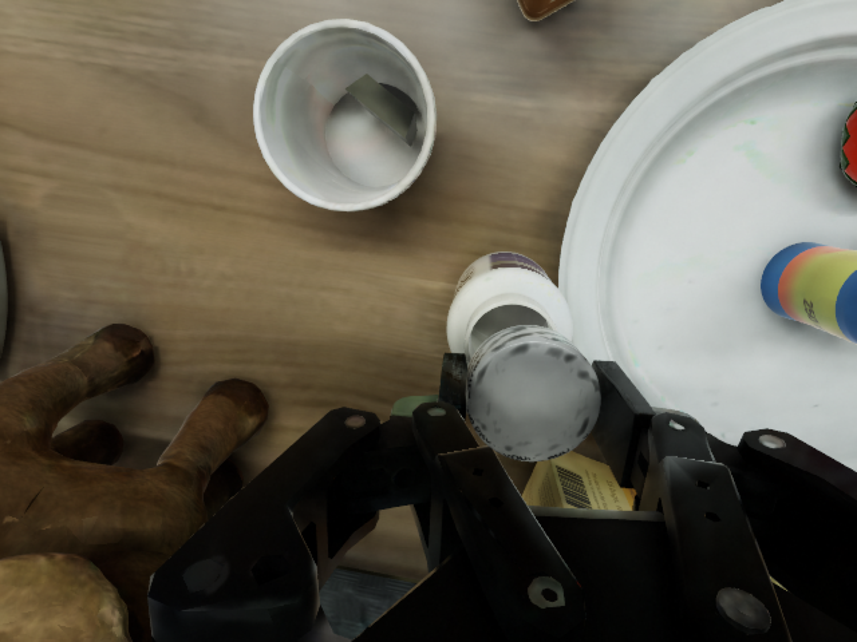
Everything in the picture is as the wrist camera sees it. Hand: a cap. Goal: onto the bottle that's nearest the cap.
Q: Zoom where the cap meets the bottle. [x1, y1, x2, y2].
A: [430, 210, 700, 480]
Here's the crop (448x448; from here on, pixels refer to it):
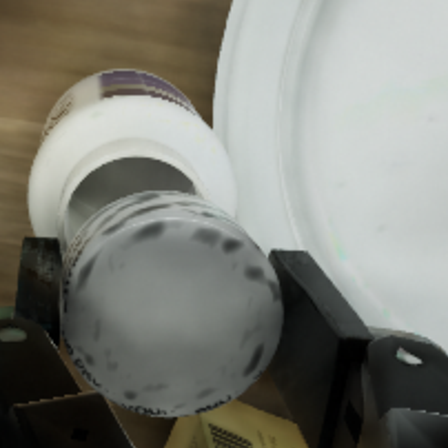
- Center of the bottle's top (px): [135, 227]
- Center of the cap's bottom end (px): [158, 284]
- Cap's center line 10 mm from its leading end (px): [166, 303]
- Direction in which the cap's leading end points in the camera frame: [0.05, -0.23, 0.97]
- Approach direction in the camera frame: [0.10, -0.23, 0.97]
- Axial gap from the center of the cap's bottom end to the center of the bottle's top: 0.0054 m
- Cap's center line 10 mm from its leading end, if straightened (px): [163, 303]
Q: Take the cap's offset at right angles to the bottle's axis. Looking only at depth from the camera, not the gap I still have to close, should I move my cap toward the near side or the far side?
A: Toward the near side.
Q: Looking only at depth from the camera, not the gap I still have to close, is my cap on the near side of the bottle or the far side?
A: It's on the far side.
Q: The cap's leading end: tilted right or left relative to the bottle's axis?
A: Left
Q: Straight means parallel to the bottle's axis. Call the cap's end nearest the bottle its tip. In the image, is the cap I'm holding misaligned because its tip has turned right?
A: No
